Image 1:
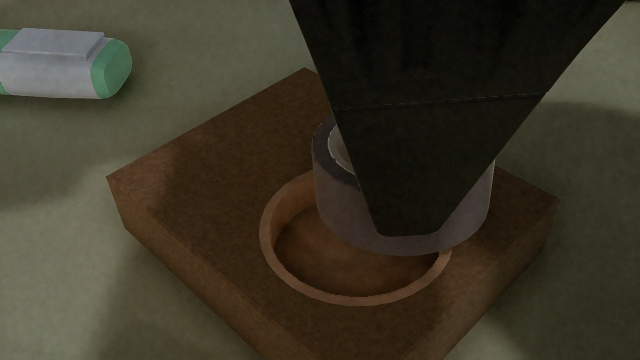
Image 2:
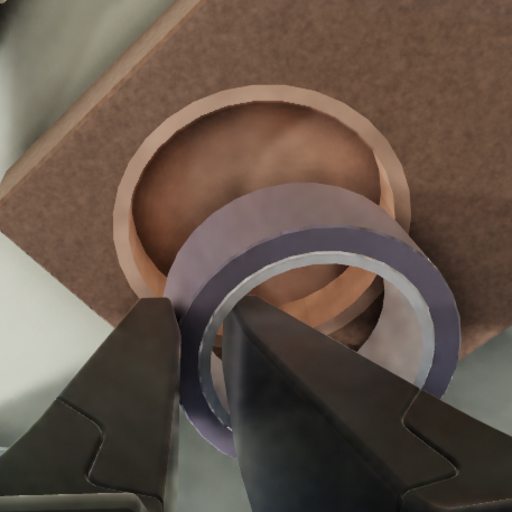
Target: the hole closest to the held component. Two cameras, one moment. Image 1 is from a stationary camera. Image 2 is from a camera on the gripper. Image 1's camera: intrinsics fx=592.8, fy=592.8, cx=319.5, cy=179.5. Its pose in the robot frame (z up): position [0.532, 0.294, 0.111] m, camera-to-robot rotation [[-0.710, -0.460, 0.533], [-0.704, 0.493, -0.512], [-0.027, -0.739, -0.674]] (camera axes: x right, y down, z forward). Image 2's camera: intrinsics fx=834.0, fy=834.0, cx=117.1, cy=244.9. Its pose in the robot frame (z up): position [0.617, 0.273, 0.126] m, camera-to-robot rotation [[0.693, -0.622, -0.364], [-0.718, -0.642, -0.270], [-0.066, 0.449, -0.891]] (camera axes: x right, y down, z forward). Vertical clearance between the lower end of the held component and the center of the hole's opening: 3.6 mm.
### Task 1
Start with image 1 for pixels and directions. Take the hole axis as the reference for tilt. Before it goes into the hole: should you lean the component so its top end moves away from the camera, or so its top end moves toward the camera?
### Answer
toward
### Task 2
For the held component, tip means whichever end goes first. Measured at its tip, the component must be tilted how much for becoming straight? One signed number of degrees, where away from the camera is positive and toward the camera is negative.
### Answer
+5.0°
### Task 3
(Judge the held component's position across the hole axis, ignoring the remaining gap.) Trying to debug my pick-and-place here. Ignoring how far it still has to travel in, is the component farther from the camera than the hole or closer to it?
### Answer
Farther
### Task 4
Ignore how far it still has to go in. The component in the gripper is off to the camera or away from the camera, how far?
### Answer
Away from the camera, 5.8 mm.
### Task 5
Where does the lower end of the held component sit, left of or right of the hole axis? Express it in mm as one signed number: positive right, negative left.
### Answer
+9.3
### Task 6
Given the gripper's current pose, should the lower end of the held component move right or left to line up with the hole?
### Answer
Left
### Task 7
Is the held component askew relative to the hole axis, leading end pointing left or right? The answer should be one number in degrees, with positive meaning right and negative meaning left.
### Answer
+3.1
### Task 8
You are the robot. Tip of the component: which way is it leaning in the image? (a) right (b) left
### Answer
a
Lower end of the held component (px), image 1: [401, 197]
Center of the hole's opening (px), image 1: [355, 225]
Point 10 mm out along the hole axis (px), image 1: [356, 191]
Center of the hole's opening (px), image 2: [259, 228]
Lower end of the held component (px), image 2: [290, 302]
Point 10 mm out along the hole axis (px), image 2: [266, 261]
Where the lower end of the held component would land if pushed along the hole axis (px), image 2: [287, 290]
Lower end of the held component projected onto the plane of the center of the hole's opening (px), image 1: [400, 209]
